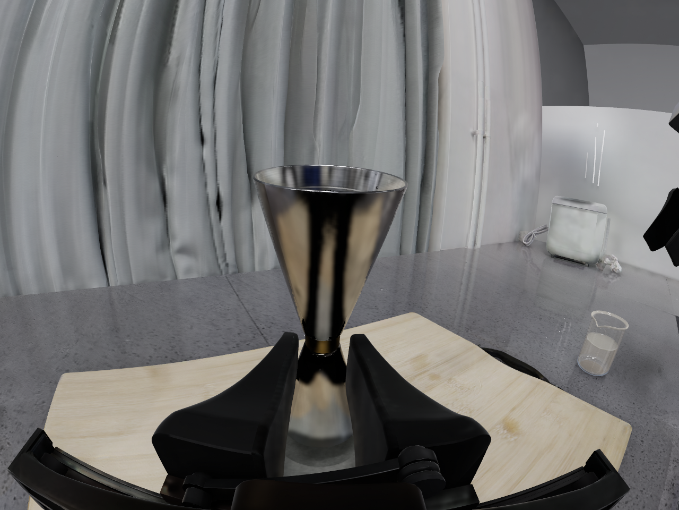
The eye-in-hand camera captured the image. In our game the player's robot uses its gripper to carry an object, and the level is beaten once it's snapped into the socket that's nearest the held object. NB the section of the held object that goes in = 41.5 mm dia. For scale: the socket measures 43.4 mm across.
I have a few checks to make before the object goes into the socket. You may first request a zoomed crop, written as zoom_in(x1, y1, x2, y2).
zoom_in(140, 100, 550, 510)
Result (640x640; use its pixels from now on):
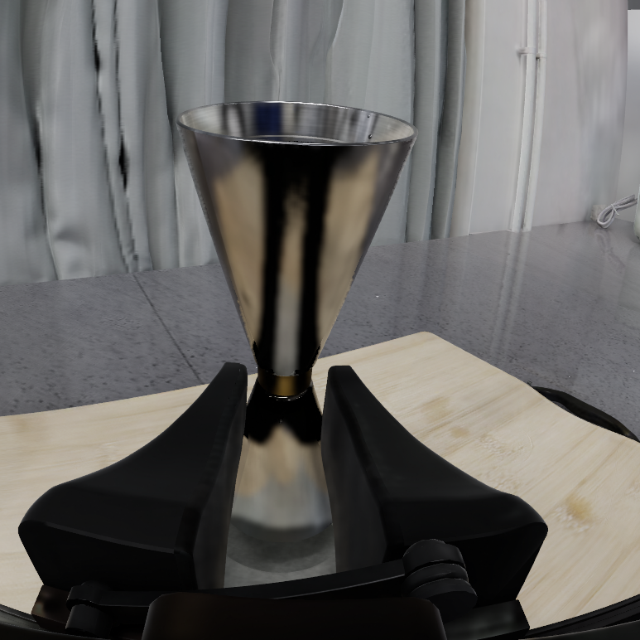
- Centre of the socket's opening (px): (278, 518)
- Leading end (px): (280, 488)
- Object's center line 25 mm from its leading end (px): (282, 438)
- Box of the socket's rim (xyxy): [208, 473, 348, 572]
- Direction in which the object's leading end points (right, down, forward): [-0.06, 0.91, 0.41]
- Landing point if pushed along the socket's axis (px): (280, 496)
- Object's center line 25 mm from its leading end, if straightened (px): (281, 428)

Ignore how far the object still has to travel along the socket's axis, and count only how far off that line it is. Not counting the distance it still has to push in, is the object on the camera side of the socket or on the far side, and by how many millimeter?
On the far side, 10.0 mm.

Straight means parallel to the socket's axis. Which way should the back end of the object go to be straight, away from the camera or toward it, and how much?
Away from the camera, 10.2 degrees.

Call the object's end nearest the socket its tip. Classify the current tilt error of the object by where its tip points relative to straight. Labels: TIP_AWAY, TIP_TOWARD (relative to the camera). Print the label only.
TIP_AWAY

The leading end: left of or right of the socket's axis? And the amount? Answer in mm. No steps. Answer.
0.5 mm right
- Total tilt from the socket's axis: 10.2°
